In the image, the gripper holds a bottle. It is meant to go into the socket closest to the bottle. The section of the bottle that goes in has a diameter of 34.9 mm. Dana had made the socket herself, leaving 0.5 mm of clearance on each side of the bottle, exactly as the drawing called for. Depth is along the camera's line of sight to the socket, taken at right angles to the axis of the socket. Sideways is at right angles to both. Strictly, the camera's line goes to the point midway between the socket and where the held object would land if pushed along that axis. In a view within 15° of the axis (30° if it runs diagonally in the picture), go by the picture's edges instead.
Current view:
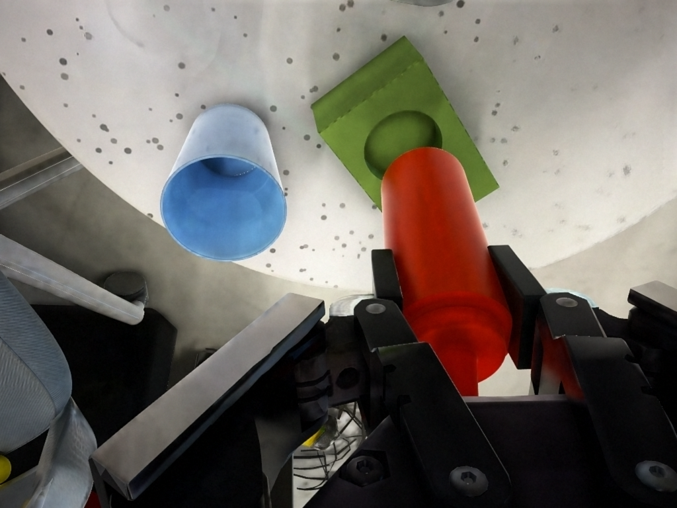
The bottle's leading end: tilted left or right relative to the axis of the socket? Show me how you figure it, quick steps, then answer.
Leading end at (422, 184)
50 mm back along its center line: (446, 255)
If it were straight, that would be at (460, 258)
The difference has a component of 11.8 px left
At about 3.08 px/mm, that's 11.8 / 3.08 = 3.8 mm
Its rear end leans asin(3.8 / 50) = 4° that way, so its leading end points right
Final answer: Right
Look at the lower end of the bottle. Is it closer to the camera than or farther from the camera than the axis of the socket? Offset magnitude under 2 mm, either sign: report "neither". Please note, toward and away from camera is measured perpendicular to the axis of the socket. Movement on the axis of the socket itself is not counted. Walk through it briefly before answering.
Leading end at (422, 184), socket at (403, 148)
Gap along the axis ≈ 29.2 mm
Pushed straight in, it lands at (406, 153)
Its miss has a component of 5.7 px farther from the camera
Scale that way ≈ 1.96 px/mm
Offset = 5.7 / 1.96 = 2.9 mm
Final answer: Farther
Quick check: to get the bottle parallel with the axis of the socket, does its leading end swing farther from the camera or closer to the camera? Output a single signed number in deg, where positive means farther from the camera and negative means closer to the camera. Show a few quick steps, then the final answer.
Leading end at (422, 184)
50 mm back along its center line: (446, 255)
If it were straight, that would be at (460, 258)
The difference has a component of 8.3 px closer to the camera
At about 2.29 px/mm, that's 8.3 / 2.29 = 3.6 mm
Its rear end leans asin(3.6 / 50) = 4° that way, so its leading end points farther from the camera
Final answer: -4
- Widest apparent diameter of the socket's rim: 82 px
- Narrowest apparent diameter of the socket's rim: 69 px
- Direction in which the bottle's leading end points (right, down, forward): [-0.02, -0.57, 0.82]
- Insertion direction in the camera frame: [-0.13, -0.59, 0.80]
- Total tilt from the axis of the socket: 6°
